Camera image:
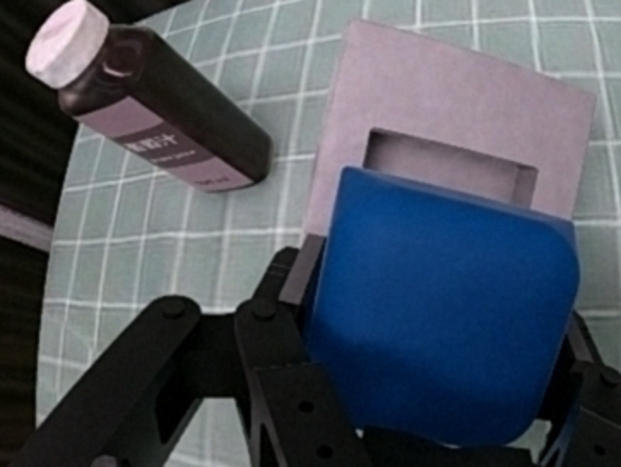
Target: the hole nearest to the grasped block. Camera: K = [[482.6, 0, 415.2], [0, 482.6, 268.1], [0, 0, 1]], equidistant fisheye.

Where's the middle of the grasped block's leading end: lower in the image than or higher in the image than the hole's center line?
Lower
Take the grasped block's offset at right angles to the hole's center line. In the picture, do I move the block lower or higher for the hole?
Move it higher in the picture.
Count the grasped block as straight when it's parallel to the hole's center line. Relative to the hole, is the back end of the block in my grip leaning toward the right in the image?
No
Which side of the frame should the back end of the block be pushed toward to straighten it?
Right
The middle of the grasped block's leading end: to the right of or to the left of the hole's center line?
Left
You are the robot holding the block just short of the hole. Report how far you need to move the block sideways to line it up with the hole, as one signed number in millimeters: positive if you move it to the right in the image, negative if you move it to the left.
+12 mm
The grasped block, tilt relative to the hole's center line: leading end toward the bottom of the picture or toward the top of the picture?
Down
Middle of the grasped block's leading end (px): [424, 280]
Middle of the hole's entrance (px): [441, 237]
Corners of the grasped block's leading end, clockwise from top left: [351, 165], [536, 210], [487, 380], [314, 347]
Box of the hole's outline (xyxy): [334, 126, 539, 332]
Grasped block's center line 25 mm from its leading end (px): [431, 300]
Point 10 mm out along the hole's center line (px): [450, 241]
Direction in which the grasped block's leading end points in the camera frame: [-0.07, -0.20, 0.98]
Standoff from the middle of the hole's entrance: 19 mm
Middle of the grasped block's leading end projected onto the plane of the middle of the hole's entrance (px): [409, 267]
